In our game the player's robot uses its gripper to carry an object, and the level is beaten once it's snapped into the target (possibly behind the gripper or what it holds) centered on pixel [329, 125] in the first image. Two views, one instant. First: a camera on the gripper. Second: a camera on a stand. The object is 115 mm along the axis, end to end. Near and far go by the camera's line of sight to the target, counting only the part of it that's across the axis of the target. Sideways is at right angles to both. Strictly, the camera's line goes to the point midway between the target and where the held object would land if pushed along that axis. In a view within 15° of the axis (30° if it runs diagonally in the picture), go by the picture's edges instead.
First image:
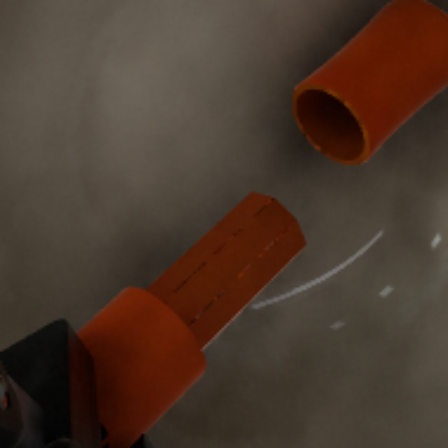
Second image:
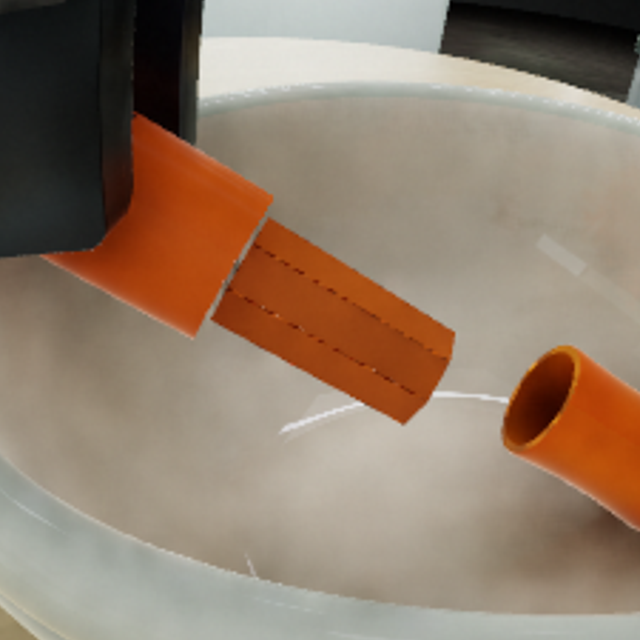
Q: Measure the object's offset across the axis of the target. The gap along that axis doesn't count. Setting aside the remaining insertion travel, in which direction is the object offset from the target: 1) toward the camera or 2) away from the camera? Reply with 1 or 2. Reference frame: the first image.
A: 2
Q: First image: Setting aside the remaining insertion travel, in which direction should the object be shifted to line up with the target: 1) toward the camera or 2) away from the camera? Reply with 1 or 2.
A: 1
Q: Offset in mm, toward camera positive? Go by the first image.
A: -5.1 mm
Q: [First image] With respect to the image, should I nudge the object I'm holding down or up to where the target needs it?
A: up
